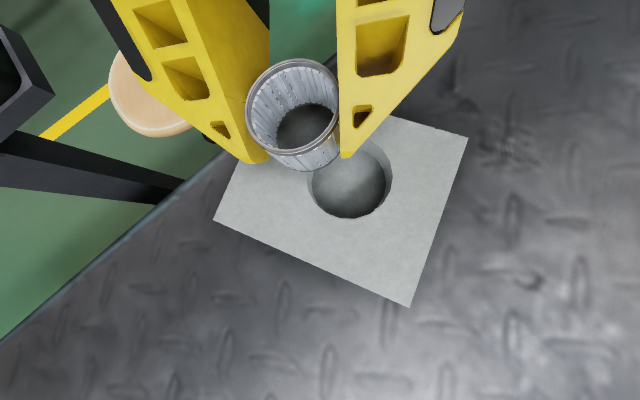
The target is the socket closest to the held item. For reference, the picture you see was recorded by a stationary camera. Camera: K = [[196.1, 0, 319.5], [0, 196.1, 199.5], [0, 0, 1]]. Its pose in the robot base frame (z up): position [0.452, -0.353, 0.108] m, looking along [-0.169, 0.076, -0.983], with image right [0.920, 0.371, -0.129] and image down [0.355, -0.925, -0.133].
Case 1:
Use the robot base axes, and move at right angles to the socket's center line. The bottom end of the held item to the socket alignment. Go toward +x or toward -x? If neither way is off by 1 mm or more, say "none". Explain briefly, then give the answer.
Move to the right ≈ 12.3 mm, along [0.82, 0.57, 0.00]
Move away from the viewer ≈ -20.0 mm, along [-0.57, 0.82, 0.00]
x: 12.3 × 0.82 + -20.0 × -0.57 = 21.5 mm
Answer: +x
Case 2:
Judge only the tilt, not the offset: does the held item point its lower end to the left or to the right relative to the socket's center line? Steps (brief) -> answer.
Lower end at [308, 136]
20 mm back along its center line: [292, 109]
If it were straight, that would be at [296, 108]
The difference has a component of 4.3 px to the left
At about 3.07 px/mm, that's 4.3 / 3.07 = 1.4 mm
Its rear end leans asin(1.4 / 20) = 4° that way, so its lower end points to the right
Answer: right
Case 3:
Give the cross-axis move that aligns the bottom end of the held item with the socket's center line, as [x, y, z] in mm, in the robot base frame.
[21.5, -9.4, 0.0]
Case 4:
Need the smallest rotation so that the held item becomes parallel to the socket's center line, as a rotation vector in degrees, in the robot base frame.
[-2, 3, 0]
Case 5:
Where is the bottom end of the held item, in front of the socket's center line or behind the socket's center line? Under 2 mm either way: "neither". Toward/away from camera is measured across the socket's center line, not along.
behind
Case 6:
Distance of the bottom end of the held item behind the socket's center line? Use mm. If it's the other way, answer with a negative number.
20.0
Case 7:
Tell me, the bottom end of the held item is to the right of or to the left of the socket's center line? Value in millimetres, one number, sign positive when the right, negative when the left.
-12.3
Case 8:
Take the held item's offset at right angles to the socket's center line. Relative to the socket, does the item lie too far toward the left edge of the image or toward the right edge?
It lies too far toward the left edge.
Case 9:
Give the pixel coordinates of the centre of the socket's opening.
[348, 176]
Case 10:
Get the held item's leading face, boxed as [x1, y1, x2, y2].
[273, 101, 345, 172]
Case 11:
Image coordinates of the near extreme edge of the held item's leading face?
[316, 170]
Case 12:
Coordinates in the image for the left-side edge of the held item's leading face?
[274, 146]
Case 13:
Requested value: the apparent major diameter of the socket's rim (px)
86 px
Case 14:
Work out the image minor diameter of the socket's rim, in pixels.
83 px
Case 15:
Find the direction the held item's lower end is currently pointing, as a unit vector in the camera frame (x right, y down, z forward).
[0.20, 0.12, 0.97]
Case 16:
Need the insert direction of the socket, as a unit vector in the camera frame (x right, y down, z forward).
[0.13, 0.13, 0.98]
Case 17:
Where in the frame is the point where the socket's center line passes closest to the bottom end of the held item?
[348, 173]
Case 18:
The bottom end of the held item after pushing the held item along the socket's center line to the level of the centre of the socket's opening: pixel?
[310, 140]
